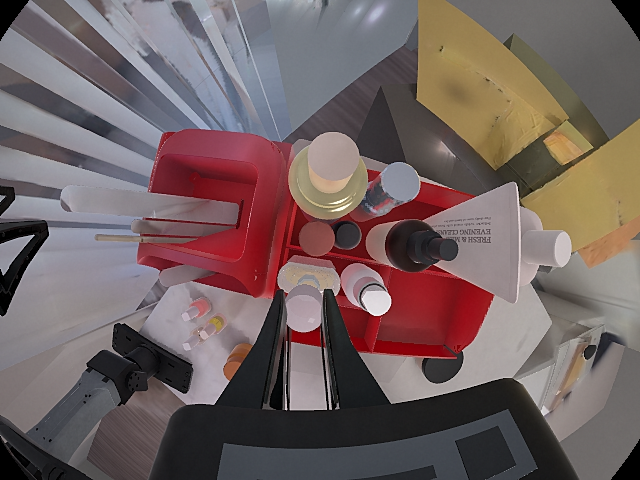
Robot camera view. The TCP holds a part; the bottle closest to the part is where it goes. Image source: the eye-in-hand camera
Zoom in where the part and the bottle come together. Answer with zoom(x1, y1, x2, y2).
zoom(260, 250, 360, 350)
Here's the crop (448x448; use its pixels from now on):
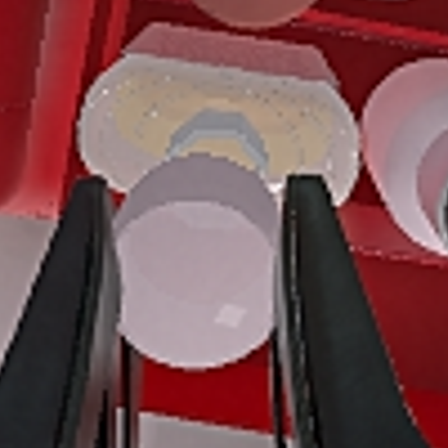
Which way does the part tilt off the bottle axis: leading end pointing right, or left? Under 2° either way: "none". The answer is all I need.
none
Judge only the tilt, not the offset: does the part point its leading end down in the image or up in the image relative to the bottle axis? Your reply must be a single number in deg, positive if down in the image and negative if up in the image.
1
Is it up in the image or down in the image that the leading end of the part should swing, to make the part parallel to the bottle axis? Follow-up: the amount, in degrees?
1° up
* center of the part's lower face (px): (200, 235)
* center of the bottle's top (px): (214, 180)
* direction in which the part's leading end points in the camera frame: [-0.02, 0.00, 1.00]
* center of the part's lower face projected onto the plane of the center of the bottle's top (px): (208, 182)
